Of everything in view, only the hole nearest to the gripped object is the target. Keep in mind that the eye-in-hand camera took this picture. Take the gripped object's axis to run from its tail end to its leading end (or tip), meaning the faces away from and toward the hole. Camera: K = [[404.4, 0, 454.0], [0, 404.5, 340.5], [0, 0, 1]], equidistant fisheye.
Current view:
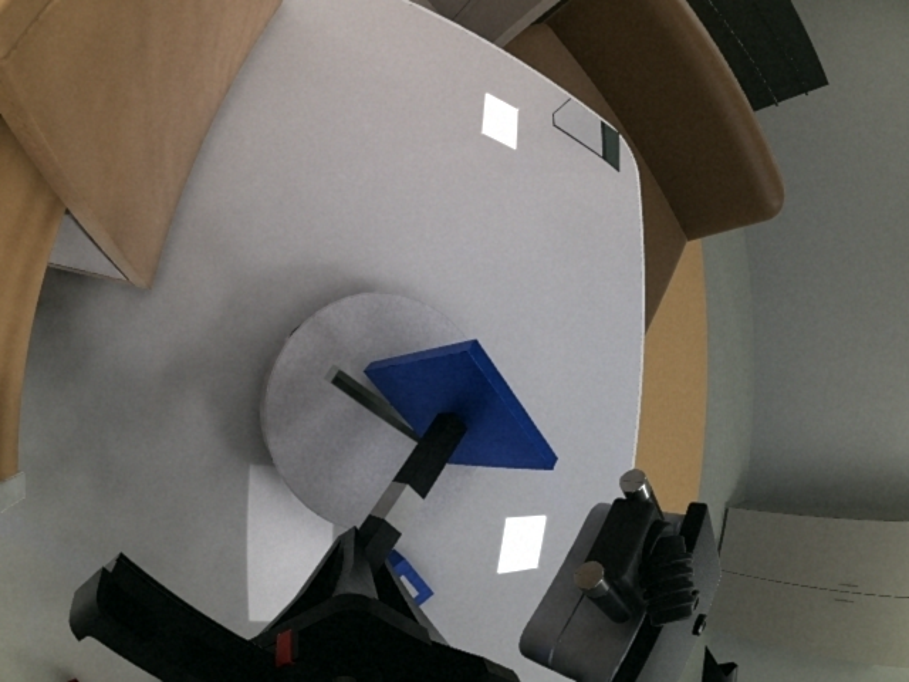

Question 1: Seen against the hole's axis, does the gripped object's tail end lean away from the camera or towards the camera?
Away

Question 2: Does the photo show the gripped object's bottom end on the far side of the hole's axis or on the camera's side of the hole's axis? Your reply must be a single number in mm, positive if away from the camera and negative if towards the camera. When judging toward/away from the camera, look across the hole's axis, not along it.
8.9

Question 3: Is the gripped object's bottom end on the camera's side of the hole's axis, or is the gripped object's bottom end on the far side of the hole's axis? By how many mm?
Far side, 8.9 mm

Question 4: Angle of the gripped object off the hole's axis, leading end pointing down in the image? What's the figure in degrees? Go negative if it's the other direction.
7

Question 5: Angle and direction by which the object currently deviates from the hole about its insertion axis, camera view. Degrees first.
11° clockwise

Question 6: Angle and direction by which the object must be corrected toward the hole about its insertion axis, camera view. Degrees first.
11° counterclockwise
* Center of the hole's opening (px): (389, 414)
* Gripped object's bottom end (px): (409, 416)
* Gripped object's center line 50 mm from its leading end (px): (474, 414)
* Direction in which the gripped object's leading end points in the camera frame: [-0.69, 0.16, 0.70]
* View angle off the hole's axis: 22 deg
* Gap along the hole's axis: 6.9 mm
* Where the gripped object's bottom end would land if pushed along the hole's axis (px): (404, 415)
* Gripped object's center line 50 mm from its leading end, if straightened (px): (456, 424)
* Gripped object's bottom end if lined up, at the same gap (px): (394, 415)
